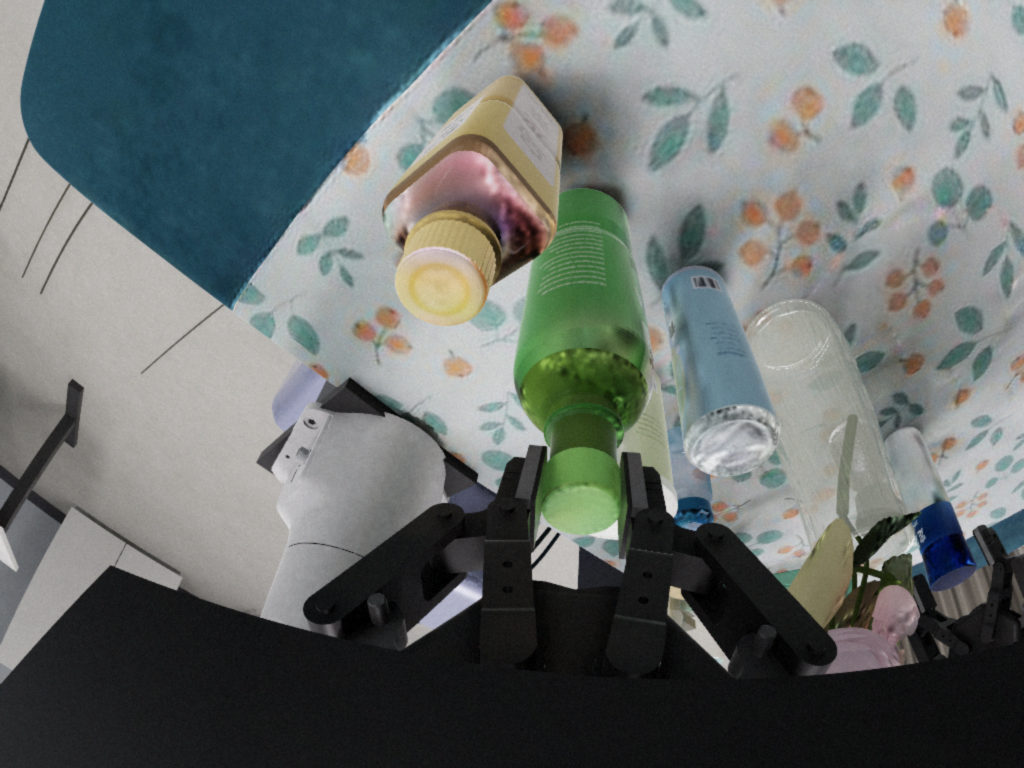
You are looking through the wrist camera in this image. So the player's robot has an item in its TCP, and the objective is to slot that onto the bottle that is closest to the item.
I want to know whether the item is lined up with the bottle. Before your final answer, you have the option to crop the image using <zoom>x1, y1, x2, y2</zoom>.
<zoom>530, 430, 650, 550</zoom>
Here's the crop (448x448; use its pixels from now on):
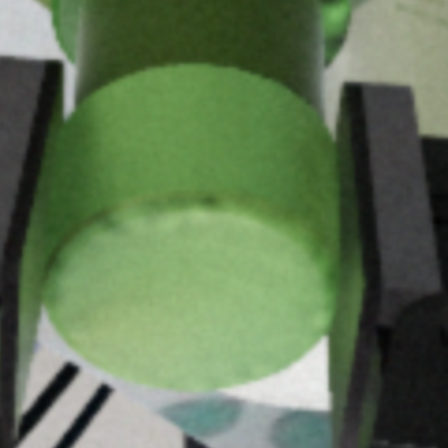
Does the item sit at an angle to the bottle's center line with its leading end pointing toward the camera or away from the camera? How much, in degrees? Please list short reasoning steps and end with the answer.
Leading end at (194, 170)
10 mm back along its center line: (192, 242)
If it were straight, that would be at (192, 250)
The difference has a component of 7.7 px toward the camera
At about 5.9 px/mm, that's 7.7 / 5.9 = 1.3 mm
Its rear end leans asin(1.3 / 10) = 7° that way, so its leading end points away from the camera
=> 7° away
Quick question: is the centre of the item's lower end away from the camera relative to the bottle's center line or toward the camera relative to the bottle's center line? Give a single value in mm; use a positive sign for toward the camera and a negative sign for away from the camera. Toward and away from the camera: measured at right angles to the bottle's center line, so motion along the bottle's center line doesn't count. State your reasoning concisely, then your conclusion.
Leading end at (194, 170), bottle at (198, 146)
Gap along the axis ≈ 2.6 mm
Pushed straight on, it lands at (195, 149)
Its miss has a component of 3.0 px away from the camera
Scale that way ≈ 6.06 px/mm
Offset = 3.0 / 6.06 = 0.5 mm
=> -0.5
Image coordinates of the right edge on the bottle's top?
(327, 148)
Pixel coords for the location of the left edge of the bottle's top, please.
(69, 144)
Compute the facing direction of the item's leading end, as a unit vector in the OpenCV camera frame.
[0.11, -0.58, 0.81]
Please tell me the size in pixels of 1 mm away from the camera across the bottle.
6.1
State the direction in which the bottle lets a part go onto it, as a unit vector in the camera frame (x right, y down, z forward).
[0.11, -0.68, 0.73]
